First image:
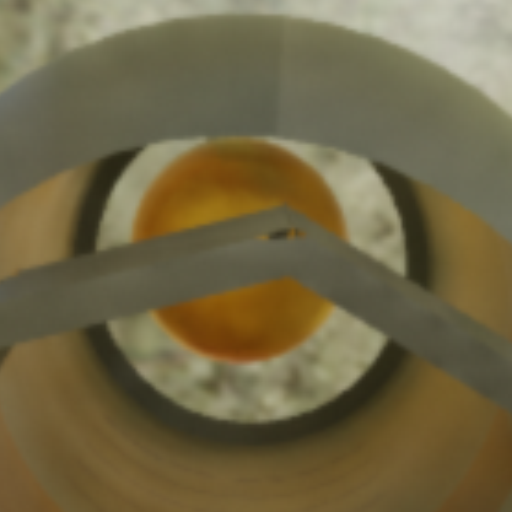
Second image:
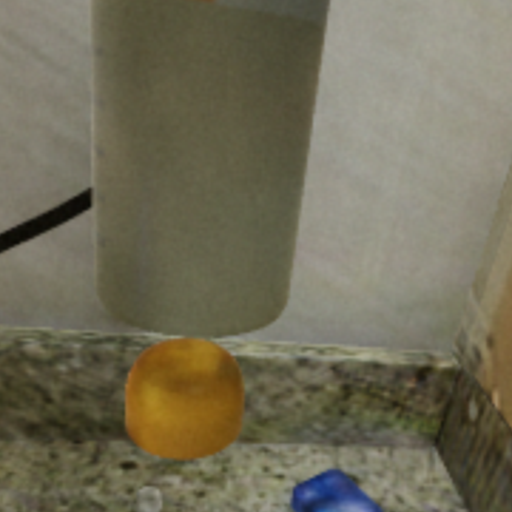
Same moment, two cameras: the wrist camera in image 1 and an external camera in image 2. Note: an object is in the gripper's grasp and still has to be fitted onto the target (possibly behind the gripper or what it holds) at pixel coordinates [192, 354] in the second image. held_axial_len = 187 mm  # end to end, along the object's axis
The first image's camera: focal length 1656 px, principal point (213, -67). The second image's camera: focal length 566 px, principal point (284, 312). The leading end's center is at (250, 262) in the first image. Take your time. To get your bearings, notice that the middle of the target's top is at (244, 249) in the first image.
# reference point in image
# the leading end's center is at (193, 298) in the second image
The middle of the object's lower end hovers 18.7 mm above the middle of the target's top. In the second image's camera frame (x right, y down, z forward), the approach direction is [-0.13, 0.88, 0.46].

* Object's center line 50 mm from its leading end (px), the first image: (248, 296)
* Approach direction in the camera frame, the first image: [-0.03, 0.12, 0.99]
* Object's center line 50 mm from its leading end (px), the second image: (205, 109)
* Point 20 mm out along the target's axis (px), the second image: (196, 294)
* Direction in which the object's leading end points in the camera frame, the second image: [-0.12, 0.90, 0.42]
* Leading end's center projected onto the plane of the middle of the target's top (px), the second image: (189, 354)
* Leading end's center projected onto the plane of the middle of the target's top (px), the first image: (244, 253)
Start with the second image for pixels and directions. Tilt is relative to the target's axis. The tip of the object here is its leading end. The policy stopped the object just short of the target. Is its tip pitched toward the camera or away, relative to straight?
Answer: Its tip is pitched toward the camera.
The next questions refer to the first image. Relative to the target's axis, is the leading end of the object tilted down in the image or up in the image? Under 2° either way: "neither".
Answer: neither
